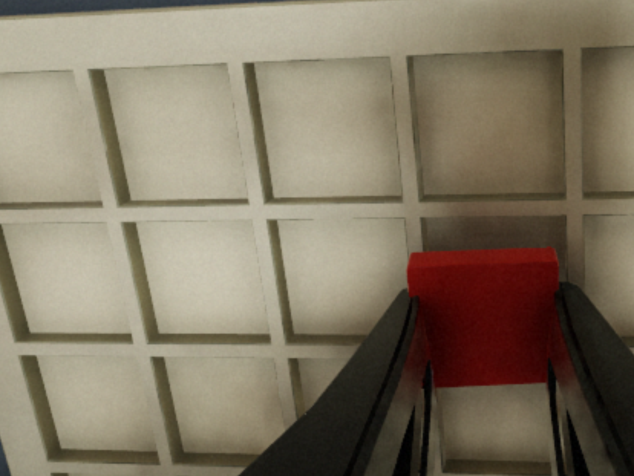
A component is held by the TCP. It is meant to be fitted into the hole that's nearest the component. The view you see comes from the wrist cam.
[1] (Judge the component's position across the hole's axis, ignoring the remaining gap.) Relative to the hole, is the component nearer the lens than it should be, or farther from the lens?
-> Farther
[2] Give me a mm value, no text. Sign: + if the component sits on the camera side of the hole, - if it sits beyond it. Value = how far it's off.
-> -2.8
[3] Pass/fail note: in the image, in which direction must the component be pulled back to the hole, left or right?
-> Right
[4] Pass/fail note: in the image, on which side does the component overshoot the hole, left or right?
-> Left
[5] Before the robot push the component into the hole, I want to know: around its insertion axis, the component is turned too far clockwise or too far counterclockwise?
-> Too far clockwise
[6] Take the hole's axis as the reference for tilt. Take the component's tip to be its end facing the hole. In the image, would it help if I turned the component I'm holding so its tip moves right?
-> Yes
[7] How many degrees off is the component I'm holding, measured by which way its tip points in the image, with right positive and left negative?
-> -8.0°
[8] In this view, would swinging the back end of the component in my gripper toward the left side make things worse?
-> No
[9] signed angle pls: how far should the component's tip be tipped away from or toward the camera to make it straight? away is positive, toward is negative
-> +4.3°
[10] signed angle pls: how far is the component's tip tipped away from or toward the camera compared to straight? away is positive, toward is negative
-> -4.3°
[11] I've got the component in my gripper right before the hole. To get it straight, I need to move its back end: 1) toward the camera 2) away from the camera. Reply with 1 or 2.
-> 1
